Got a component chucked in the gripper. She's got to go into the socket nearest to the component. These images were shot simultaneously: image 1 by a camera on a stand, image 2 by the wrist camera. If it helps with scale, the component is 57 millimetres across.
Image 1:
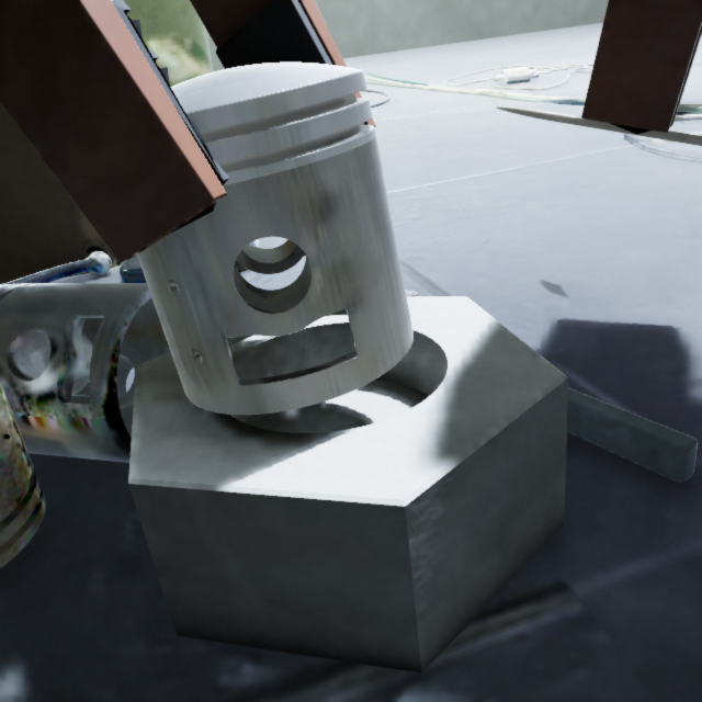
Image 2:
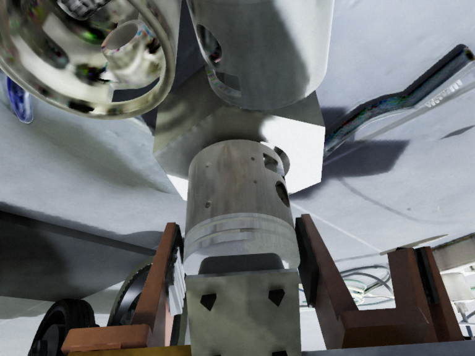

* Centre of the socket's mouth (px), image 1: (331, 369)
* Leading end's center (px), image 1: (299, 355)
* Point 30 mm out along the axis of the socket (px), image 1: (315, 255)
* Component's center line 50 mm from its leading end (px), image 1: (244, 148)
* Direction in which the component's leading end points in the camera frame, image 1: [0.21, 0.90, 0.38]
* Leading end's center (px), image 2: (236, 173)
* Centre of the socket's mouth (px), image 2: (244, 169)
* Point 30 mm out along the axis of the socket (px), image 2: (247, 212)
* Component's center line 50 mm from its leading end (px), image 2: (240, 248)
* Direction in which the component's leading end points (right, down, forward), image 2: [-0.05, -0.78, 0.63]
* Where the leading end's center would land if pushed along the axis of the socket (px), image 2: (235, 165)
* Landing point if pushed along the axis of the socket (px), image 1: (302, 376)
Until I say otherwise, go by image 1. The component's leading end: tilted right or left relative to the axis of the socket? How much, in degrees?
Right, 5.2 degrees
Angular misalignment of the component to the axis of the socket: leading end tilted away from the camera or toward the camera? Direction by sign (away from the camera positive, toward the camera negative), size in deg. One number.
-3.2
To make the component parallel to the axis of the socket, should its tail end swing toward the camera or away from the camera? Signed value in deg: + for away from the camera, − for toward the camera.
-3.2
